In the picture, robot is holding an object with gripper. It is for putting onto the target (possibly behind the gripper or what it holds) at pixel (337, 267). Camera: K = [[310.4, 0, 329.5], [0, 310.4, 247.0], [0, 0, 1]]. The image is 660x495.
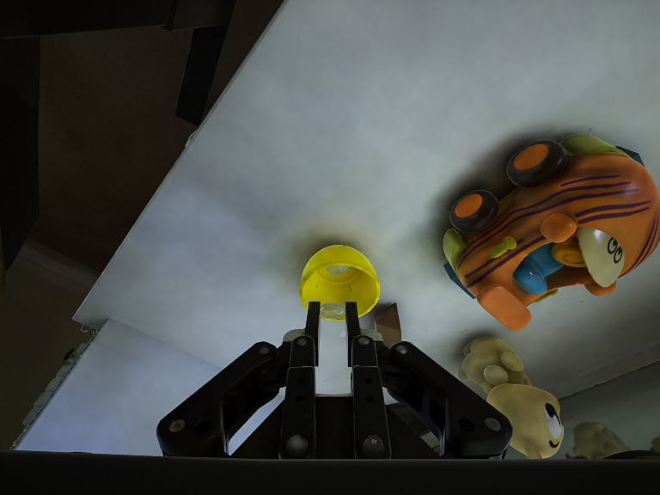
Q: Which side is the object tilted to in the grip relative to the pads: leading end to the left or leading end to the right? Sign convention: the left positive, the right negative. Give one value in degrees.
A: 0
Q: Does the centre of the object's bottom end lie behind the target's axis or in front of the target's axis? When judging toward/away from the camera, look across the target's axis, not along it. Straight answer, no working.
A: in front
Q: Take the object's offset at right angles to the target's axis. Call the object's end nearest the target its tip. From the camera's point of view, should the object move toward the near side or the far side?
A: Toward the far side.
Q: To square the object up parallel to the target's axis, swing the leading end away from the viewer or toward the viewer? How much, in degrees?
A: 25 deg away
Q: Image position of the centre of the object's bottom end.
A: (331, 306)
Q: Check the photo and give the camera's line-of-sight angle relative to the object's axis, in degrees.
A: 71
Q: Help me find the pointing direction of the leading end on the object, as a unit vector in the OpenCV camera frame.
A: [-0.01, -0.87, 0.49]
